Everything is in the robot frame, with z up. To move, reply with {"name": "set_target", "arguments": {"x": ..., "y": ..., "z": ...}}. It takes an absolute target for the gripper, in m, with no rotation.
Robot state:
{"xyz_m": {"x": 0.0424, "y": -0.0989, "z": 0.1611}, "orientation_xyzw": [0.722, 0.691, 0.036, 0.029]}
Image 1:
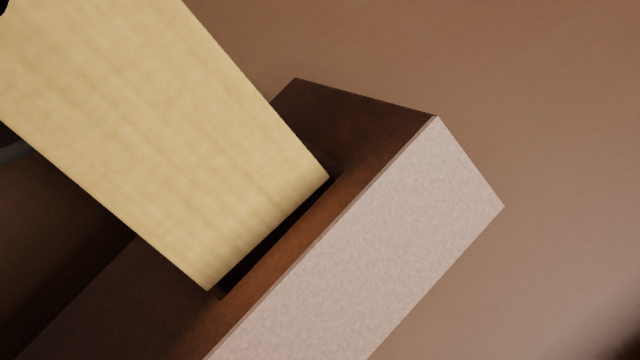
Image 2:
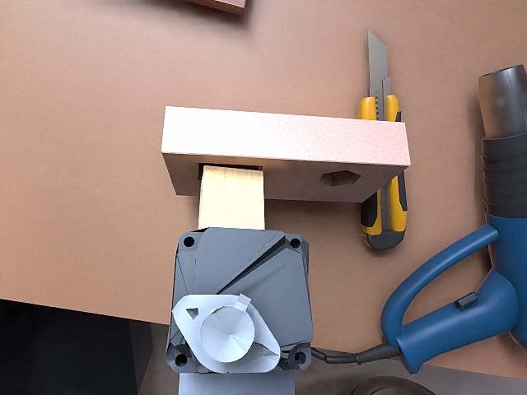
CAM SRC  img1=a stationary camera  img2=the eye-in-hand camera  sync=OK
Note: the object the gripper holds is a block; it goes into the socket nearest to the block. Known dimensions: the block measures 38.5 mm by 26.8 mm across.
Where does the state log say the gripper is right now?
{"x": 0.0424, "y": -0.0989, "z": 0.1611}

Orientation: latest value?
[0.722, 0.691, 0.036, 0.029]

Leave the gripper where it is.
{"name": "set_target", "arguments": {"x": 0.0424, "y": -0.0989, "z": 0.1611}}
